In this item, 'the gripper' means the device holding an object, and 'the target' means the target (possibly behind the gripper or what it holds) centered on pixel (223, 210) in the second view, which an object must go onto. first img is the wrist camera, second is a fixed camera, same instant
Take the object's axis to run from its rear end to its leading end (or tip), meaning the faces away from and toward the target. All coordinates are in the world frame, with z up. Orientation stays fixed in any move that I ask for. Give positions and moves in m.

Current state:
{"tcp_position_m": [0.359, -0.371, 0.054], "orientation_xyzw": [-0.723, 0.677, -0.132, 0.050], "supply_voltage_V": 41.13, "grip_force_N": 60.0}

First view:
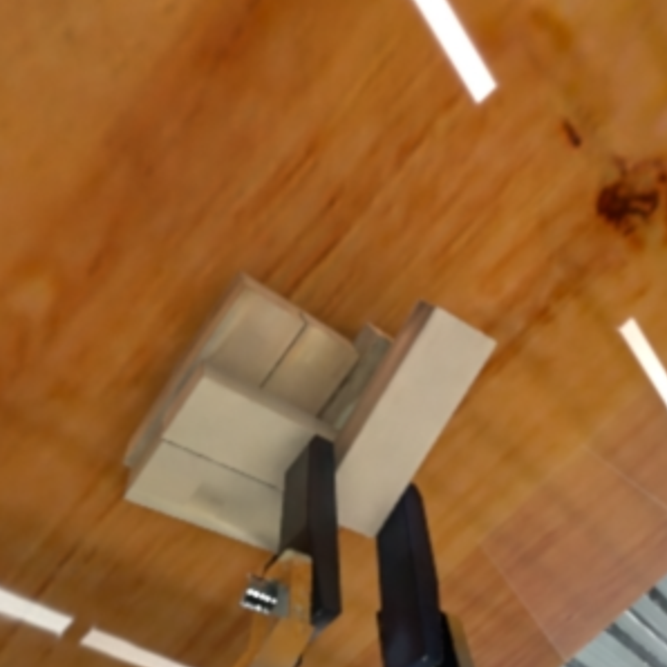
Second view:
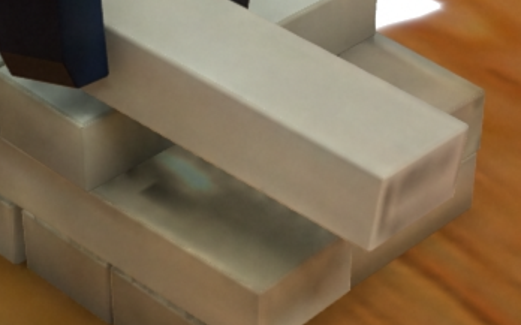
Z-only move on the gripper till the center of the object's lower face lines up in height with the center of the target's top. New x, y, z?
[0.359, -0.371, 0.037]

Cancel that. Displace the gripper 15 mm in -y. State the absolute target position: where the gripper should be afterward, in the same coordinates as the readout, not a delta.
[0.359, -0.386, 0.054]
